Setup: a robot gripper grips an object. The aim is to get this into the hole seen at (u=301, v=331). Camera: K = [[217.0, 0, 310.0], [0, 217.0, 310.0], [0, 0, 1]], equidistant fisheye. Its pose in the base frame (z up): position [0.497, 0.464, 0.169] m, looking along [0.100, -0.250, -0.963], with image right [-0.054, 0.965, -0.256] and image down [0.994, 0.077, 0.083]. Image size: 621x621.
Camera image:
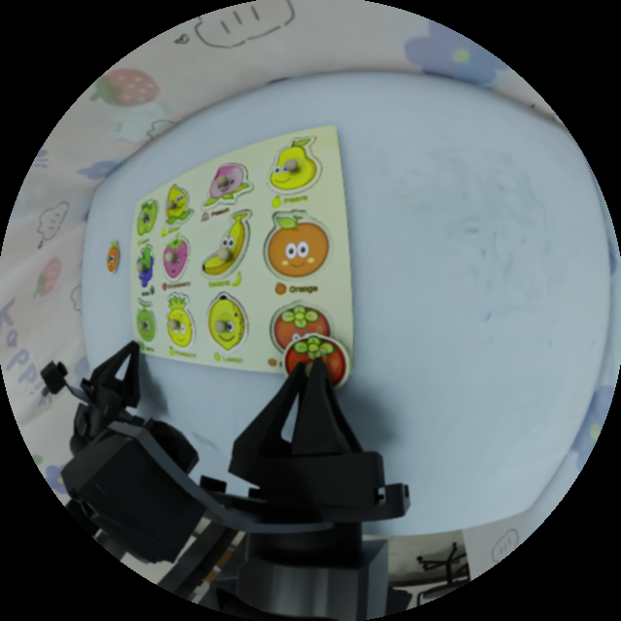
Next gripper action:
Tilt the object's tail end 4.5° right and 6.2° down in the image, pivoting on its leading end. Move the object 14.0 mm left and 22.9 mm up in the image. Then push it straight in.
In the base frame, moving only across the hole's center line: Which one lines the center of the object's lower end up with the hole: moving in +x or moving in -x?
-x
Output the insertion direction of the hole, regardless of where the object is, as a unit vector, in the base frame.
[0.00, 0.00, -1.00]
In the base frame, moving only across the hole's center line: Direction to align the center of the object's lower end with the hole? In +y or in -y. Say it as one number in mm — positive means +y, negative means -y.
-15.2
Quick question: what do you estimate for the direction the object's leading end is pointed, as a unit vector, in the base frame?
[0.10, 0.08, -0.99]
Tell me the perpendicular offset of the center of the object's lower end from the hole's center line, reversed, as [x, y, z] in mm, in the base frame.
[-22.1, -15.2, 0.0]
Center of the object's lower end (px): (315, 363)
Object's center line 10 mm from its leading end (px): (311, 366)
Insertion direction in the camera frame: [0.26, -0.08, 0.96]
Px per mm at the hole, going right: 1.2
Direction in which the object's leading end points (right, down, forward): [0.33, 0.03, 0.94]
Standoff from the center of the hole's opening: 8.0 mm
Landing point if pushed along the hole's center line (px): (318, 360)
